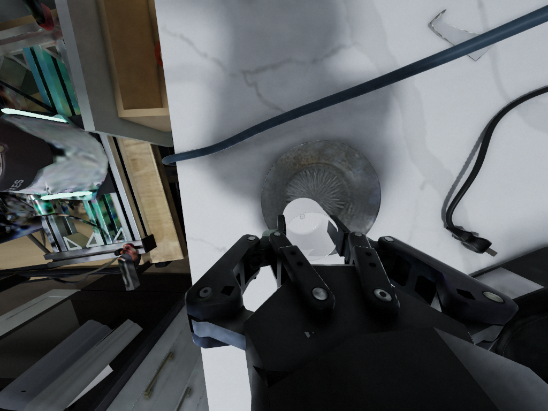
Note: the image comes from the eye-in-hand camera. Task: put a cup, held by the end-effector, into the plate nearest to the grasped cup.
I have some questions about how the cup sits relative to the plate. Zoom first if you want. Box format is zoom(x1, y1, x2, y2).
zoom(220, 70, 460, 310)
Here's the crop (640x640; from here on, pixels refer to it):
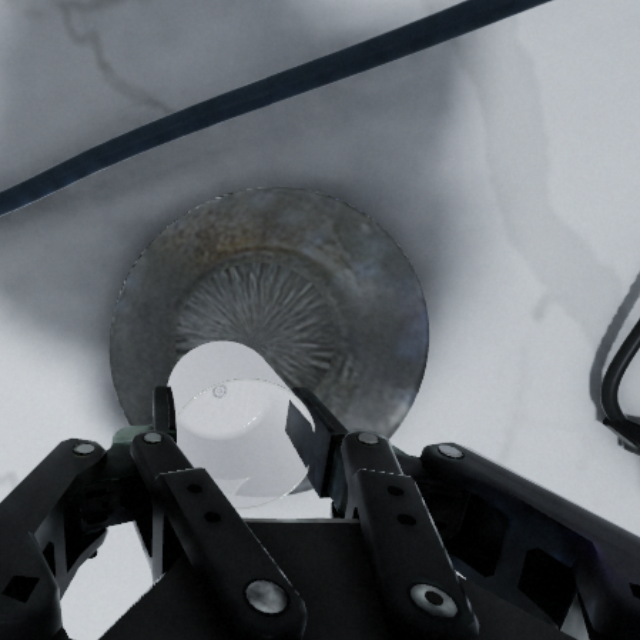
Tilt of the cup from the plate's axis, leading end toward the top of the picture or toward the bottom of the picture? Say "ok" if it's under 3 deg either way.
up
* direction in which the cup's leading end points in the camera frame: [0.01, -0.31, 0.95]
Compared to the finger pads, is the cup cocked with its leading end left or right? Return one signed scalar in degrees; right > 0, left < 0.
0.3
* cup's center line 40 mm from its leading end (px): [237, 435]
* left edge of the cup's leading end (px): [167, 390]
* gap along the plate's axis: 5 mm
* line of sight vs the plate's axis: 15.6 deg
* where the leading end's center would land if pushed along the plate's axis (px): [218, 387]
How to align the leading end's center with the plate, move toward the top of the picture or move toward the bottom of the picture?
up
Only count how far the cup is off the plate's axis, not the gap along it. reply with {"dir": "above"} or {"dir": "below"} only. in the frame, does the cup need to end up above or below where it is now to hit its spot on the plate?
{"dir": "above"}
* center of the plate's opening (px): [264, 353]
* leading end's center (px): [219, 390]
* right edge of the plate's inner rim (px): [424, 355]
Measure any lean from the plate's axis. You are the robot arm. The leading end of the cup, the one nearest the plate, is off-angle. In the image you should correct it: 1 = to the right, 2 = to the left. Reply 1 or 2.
1
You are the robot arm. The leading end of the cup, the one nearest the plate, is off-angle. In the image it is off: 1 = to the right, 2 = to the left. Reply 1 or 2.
2
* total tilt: 7.0 deg
